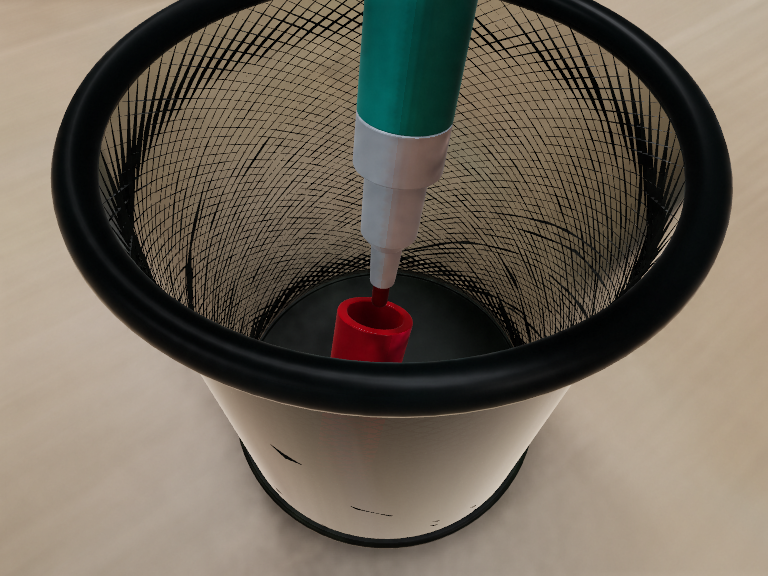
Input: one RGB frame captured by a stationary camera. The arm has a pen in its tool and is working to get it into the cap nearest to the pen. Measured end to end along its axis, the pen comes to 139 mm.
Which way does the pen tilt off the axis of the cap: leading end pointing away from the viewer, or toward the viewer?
away
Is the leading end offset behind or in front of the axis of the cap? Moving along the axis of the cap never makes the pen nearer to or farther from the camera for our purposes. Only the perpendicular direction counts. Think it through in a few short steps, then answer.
Leading end at (378, 304), cap at (375, 314)
Gap along the axis ≈ 1.9 mm
Pushed straight in, it lands at (377, 312)
Its miss has a component of 2.1 px away from the viewer
Scale that way ≈ 2.08 px/mm
Offset = 2.1 / 2.08 = 1.0 mm
=> behind
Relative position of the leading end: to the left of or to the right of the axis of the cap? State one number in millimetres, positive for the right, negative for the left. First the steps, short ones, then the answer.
Leading end at (378, 304), cap at (375, 314)
Gap along the axis ≈ 1.9 mm
Pushed straight in, it lands at (377, 312)
Its miss has a component of 1.0 px to the right
Scale that way ≈ 4.57 px/mm
Offset = 1.0 / 4.57 = 0.2 mm
=> 0.2
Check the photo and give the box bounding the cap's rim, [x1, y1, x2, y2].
[347, 300, 403, 328]
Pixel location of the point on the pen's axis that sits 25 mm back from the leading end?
(391, 209)
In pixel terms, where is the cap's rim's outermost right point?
(403, 320)
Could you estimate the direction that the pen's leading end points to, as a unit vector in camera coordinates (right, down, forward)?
[-0.10, 0.73, 0.67]
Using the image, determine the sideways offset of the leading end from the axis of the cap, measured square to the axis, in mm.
1.0 mm
